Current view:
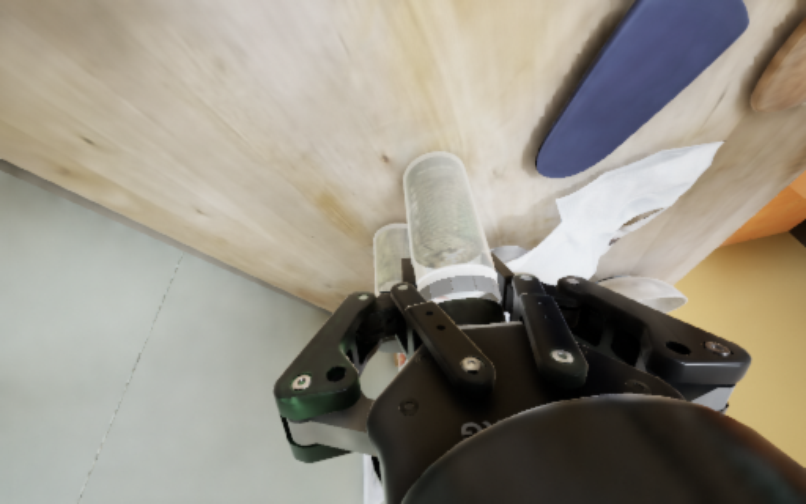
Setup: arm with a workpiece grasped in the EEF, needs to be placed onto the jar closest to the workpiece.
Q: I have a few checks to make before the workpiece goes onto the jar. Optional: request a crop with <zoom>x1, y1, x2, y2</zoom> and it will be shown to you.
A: <zoom>380, 230, 560, 410</zoom>
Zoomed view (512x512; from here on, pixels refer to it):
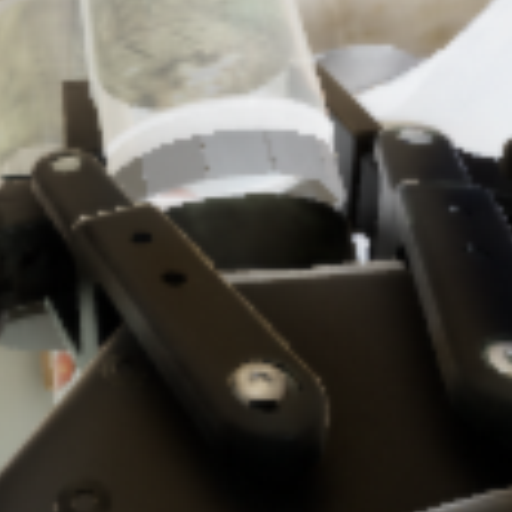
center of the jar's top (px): (225, 220)
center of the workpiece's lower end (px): (219, 250)
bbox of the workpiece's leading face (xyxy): [93, 192, 349, 295]
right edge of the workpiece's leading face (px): (350, 230)
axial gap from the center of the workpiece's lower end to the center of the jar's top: 3.1 mm
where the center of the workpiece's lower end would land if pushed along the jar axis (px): (216, 235)
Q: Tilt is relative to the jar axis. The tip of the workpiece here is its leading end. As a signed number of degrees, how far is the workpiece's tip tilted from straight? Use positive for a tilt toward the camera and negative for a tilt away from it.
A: -4°
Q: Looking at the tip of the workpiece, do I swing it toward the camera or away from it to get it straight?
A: Toward
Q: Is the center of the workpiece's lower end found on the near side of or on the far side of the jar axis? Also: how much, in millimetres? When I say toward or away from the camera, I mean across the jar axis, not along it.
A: Hard to tell from this view: probably between 2.0 mm to the far side and 13.0 mm to the far side. A closer look or another angle would help.
